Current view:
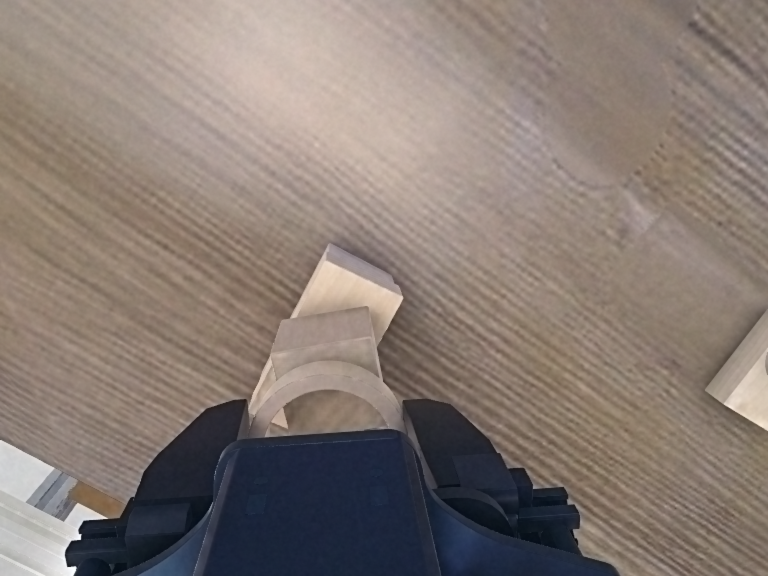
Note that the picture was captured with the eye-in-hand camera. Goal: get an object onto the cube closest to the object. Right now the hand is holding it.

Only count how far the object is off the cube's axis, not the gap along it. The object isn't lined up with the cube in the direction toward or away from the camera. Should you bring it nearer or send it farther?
Nearer

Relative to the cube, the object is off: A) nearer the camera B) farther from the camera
B

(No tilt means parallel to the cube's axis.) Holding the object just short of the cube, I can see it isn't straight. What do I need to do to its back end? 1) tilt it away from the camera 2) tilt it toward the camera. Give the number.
1

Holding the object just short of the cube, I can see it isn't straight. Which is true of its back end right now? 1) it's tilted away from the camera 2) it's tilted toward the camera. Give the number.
2
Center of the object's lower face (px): [330, 432]
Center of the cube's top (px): [330, 390]
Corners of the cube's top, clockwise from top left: [268, 352], [373, 335], [389, 427], [288, 444]
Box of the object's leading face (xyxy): [254, 360, 404, 502]
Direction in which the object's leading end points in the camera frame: [-0.07, -0.11, 0.99]
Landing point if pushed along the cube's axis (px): [330, 420]
